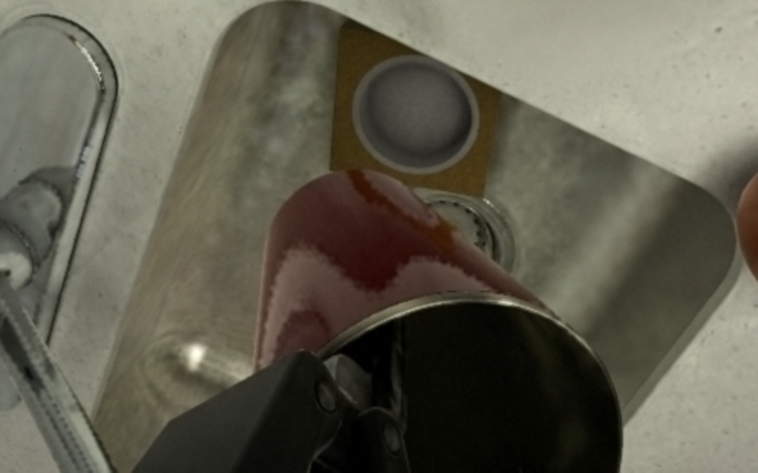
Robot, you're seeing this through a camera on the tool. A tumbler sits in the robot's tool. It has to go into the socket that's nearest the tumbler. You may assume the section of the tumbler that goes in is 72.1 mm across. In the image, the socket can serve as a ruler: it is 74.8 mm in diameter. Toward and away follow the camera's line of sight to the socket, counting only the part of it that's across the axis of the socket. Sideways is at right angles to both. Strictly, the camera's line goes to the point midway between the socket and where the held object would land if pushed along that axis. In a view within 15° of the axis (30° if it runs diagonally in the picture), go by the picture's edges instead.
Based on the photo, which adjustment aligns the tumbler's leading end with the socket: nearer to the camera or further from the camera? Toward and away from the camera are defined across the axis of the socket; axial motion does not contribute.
further
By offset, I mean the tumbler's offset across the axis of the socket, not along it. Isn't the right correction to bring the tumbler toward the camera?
No
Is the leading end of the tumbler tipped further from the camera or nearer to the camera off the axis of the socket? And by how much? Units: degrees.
further, 20°
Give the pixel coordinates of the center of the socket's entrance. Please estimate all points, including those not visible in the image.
x=415, y=116
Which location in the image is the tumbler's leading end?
x=350, y=249
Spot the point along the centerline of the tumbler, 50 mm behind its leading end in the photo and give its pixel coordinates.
x=372, y=301
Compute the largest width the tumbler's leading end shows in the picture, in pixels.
171 px
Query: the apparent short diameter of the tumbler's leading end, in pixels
153 px
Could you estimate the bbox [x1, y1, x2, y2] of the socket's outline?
[359, 62, 471, 167]
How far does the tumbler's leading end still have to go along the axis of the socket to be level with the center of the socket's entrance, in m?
0.1701 m
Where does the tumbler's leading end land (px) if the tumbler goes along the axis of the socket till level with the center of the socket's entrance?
x=417, y=102
